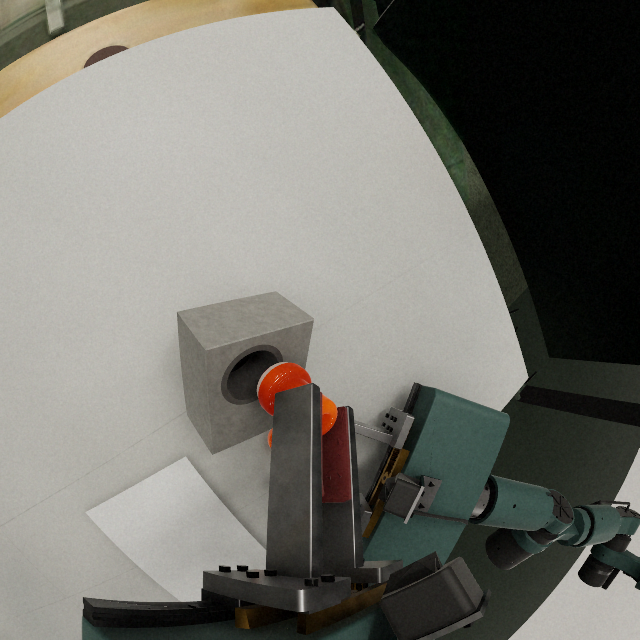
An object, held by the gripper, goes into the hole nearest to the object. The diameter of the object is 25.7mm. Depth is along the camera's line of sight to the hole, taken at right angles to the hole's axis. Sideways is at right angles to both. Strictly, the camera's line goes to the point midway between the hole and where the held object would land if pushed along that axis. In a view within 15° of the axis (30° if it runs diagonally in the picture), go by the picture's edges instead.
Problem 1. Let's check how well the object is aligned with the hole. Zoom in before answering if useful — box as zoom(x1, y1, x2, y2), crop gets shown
zoom(190, 320, 330, 460)
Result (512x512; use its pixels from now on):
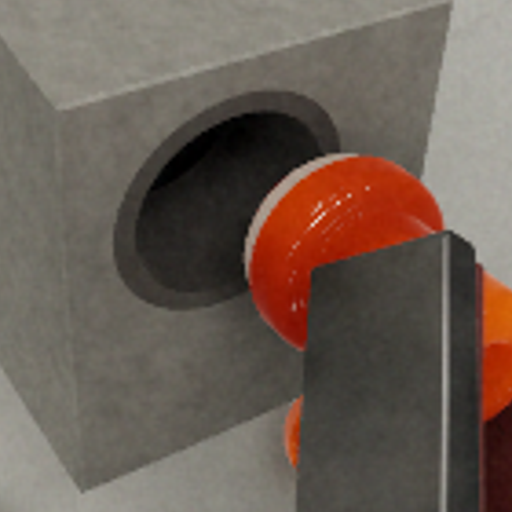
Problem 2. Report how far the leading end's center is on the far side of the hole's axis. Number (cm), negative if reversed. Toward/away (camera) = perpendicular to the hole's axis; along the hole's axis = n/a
1.07
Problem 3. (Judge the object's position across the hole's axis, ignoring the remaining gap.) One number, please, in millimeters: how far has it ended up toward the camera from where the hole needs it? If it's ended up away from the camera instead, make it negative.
-10.7 mm
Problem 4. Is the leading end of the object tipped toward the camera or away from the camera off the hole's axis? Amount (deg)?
away, 11°
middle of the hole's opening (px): (231,205)
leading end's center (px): (316,229)
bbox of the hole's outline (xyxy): [134, 111, 321, 292]
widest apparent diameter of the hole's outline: 218 px
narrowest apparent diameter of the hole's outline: 141 px
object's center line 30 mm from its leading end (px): (458,350)
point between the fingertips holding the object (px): (462,304)
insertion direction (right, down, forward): [-0.65, -0.46, 0.61]
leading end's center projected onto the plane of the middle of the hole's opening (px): (300,213)
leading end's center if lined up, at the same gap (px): (247,222)
